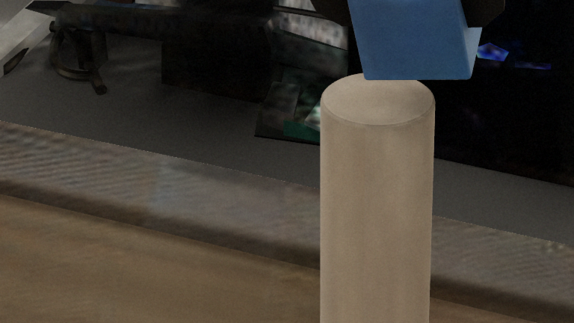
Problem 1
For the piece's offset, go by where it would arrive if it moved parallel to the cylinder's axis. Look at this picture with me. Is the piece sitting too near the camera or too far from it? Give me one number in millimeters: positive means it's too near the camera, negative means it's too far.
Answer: +8 mm

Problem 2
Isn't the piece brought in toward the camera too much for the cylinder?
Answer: Yes

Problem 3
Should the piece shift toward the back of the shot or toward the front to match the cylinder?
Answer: Toward the back

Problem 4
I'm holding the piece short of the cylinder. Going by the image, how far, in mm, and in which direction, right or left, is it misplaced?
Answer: 12 mm, right

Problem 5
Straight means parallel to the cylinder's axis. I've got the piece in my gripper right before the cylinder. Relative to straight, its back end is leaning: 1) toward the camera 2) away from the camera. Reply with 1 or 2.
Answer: 1

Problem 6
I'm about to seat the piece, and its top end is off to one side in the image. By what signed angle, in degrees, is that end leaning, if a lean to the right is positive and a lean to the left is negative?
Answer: -10°

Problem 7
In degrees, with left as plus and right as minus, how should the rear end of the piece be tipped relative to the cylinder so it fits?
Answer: -10°

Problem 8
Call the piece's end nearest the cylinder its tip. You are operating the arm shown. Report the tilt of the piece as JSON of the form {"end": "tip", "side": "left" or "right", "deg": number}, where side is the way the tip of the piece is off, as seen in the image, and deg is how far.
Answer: {"end": "tip", "side": "right", "deg": 10}
